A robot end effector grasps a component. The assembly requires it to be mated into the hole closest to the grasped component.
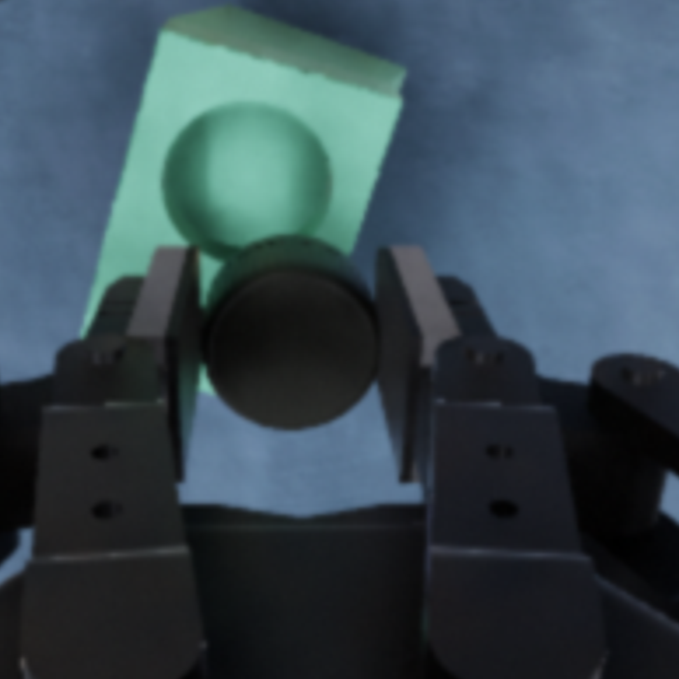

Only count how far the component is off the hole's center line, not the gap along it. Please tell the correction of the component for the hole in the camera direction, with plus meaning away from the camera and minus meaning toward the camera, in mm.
-19.0 mm
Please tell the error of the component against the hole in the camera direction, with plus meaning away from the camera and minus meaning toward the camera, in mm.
+19.0 mm
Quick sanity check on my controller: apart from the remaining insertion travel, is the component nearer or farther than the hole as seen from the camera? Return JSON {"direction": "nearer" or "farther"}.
{"direction": "farther"}
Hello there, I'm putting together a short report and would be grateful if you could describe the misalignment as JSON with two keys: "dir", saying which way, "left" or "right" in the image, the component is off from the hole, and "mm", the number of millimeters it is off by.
{"dir": "right", "mm": 6.6}
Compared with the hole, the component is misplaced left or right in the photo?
Right
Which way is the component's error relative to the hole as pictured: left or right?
Right
